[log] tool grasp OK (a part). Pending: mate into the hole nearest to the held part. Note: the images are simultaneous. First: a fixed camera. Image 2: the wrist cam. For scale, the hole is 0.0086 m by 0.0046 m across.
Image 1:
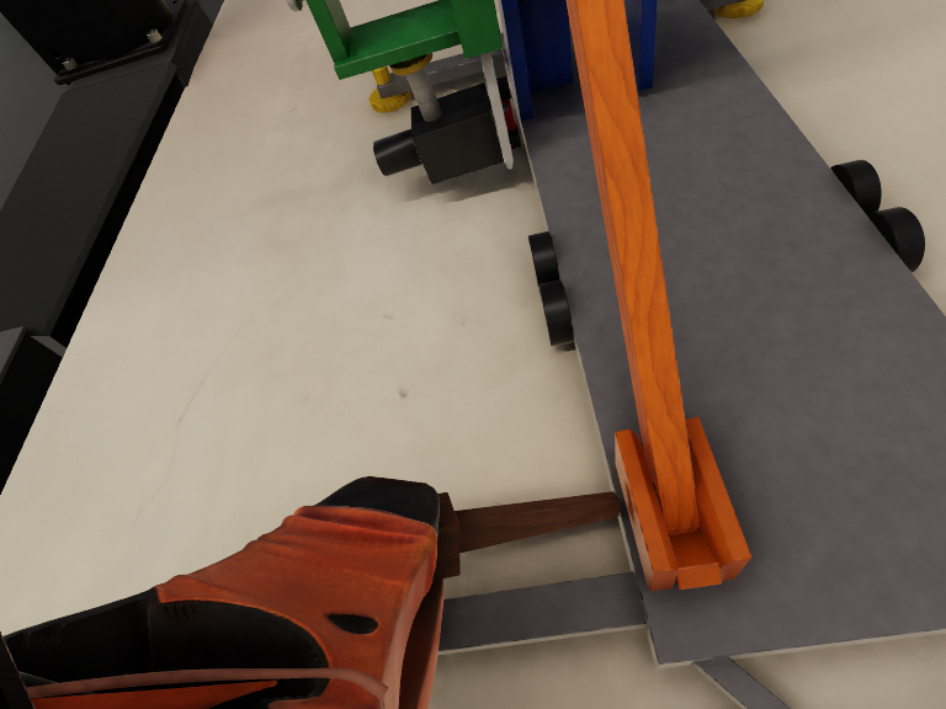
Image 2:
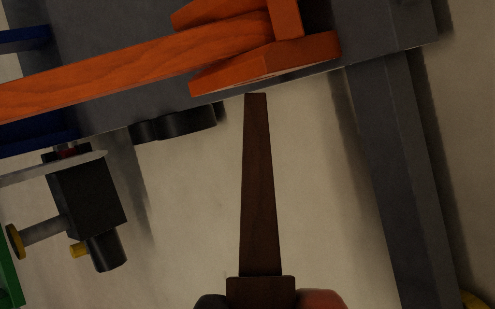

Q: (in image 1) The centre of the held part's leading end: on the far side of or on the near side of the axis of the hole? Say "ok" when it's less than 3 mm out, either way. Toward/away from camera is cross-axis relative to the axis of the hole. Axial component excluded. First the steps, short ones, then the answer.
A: Image 1: leading end at [616, 503], hole at [630, 502]
Image 2: leading end at [255, 94], hole at [253, 80]
Let g be the gap along the axis, d the offset away from image 1's camera, and s the offset downward in image 1
s ≈ -0.3 mm
In image 1 it looks 3.2 mm out along the axis: 1.0 g + 0.08 d = 3.2
In image 2 it looks -0.5 mm across the axis (right is positive): 0.62 d + 0.78 s = -0.5
Solving: g = 3.2 mm, d = -0.4 mm
Answer: ok
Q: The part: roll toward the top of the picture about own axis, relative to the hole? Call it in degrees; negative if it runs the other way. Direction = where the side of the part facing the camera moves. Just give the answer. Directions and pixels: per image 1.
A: -7
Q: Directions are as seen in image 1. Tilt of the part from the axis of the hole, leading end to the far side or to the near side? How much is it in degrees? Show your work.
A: If it were straight, the part would be seen about 86° from end-on
It's seen about 65° from end-on
Its tail end leans 86 - 65 = 21° to the near side, so its leading end points to the far side
Answer: 21° to the far side
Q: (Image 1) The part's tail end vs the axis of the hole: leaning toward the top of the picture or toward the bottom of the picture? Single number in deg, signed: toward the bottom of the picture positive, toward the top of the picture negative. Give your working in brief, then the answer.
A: Leading end at [616, 503]
30 mm back along its center line: [496, 525]
If it were straight, that would be at [495, 525]
The difference has a component of 0.2 px toward the top of the picture
At about 4.4 px/mm, that's 0.2 / 4.4 = 0.0 mm
Its tail end leans asin(0.0 / 30) = 0° that way
Answer: 0
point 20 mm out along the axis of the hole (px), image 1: [548, 517]
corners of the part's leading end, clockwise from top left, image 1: [613, 490], [621, 500], [619, 517], [611, 507]
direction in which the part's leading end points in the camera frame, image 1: [0.97, -0.10, 0.22]
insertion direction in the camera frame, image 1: [0.97, -0.22, -0.13]
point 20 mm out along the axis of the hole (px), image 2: [277, 165]
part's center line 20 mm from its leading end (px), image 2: [257, 182]
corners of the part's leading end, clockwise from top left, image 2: [243, 92], [266, 91], [266, 97], [244, 97]
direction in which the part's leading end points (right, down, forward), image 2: [-0.03, -0.98, 0.19]
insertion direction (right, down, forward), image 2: [-0.27, -0.96, -0.09]
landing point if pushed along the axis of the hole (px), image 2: [251, 80]
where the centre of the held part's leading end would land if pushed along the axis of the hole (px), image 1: [630, 501]
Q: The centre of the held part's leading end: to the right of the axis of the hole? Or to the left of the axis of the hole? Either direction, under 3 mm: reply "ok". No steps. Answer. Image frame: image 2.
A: ok
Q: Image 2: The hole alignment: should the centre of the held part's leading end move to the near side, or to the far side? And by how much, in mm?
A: 0.2 mm to the far side
